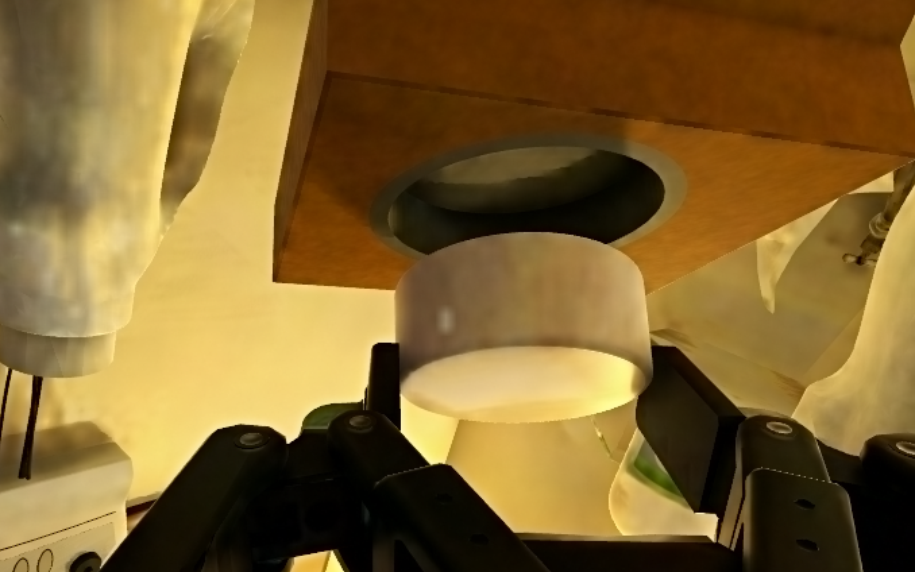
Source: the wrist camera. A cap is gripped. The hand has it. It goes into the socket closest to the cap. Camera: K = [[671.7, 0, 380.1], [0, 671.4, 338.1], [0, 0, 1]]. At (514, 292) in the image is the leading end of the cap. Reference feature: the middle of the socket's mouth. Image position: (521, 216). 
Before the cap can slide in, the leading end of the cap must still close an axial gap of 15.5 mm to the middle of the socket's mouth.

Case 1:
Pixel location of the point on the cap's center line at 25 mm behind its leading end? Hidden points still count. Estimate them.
(519, 384)
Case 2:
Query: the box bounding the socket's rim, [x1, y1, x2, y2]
[388, 146, 664, 264]
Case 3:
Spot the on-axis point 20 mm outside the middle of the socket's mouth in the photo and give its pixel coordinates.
(526, 294)
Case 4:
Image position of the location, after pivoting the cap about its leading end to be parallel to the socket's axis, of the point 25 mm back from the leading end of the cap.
(520, 388)
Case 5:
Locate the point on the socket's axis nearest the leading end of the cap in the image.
(525, 276)
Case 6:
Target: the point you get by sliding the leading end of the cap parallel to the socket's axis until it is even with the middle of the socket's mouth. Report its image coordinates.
(510, 236)
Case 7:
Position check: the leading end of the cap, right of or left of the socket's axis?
Left
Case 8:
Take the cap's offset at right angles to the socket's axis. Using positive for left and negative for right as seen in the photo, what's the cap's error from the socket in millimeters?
+3 mm
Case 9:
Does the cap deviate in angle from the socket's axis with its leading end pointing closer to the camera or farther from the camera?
Farther
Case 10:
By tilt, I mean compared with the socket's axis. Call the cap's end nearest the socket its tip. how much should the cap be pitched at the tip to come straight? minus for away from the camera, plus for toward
+8°
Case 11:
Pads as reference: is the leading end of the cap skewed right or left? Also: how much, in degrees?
0 degrees
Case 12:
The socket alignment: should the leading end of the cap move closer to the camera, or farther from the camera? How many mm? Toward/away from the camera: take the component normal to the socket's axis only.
Closer, 12 mm
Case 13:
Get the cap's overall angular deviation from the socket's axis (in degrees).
8 degrees
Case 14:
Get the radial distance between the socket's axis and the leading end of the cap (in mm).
12 mm
